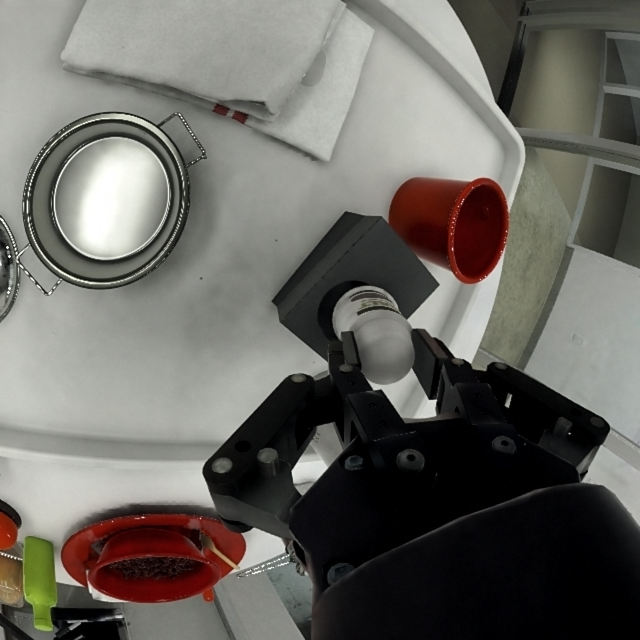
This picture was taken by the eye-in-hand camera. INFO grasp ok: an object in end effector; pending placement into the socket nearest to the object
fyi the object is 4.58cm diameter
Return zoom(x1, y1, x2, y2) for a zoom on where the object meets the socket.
zoom(290, 220, 500, 430)
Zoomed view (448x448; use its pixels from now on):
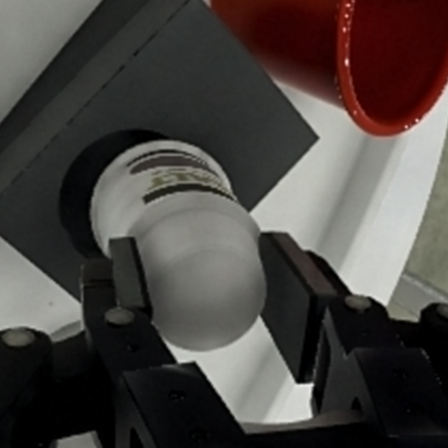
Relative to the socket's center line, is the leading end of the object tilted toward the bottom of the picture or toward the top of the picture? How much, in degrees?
1° down
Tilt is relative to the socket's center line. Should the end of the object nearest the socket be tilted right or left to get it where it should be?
left
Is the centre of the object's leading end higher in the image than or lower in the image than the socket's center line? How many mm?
1.6 mm lower
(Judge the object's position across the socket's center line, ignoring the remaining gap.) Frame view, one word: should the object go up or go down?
up
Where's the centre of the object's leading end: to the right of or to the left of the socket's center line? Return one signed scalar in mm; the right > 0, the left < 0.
8.7
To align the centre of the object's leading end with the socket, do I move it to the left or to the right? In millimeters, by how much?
8.7 mm left
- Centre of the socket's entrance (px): (131, 201)
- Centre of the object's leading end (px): (162, 210)
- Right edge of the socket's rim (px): (200, 197)
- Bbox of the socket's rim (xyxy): [58, 128, 200, 269]
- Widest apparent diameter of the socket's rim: 147 px
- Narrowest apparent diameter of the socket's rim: 135 px
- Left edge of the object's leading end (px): (90, 211)
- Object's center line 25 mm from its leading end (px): (176, 237)
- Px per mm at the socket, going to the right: 3.0
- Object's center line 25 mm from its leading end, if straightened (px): (188, 237)
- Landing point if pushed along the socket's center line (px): (157, 205)
